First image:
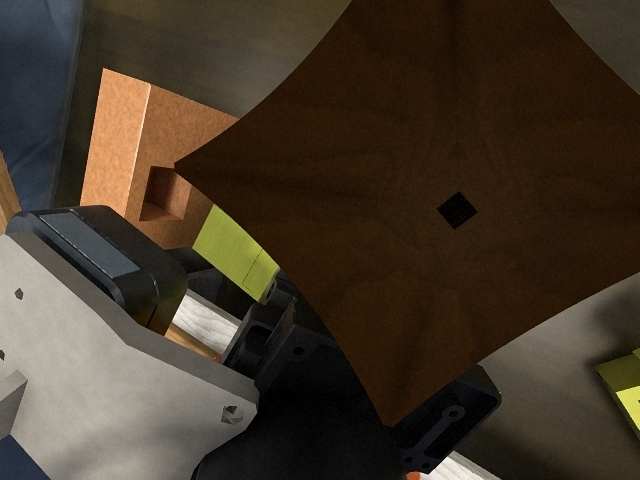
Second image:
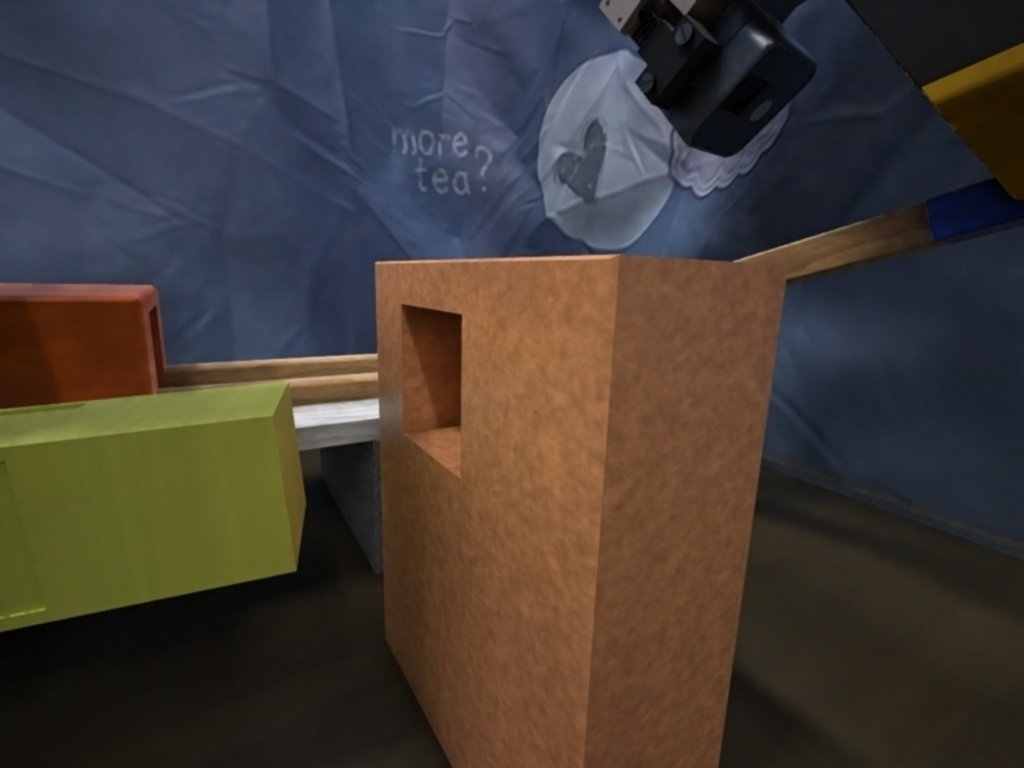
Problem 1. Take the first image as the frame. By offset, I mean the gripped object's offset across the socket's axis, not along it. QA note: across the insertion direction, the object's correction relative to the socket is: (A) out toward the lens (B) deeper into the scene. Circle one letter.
A
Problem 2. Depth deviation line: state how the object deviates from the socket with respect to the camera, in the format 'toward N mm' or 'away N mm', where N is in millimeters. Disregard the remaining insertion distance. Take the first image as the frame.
away 18.5 mm
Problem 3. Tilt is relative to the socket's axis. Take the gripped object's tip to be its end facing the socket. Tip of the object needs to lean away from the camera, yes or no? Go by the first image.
Yes
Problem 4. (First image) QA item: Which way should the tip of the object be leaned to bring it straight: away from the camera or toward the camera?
The tip should be leaned 8° away from the camera.
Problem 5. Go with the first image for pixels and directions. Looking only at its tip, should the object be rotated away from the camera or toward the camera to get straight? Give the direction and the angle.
Away from the camera, 8°
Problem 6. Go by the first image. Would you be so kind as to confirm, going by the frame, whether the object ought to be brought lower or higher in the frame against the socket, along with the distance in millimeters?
Higher, 2.5 mm
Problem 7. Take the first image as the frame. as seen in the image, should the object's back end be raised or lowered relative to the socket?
it should be raised.
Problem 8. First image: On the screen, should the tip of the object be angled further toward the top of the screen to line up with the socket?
No
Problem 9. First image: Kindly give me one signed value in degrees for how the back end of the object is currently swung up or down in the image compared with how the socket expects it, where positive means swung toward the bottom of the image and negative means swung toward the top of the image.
+11°
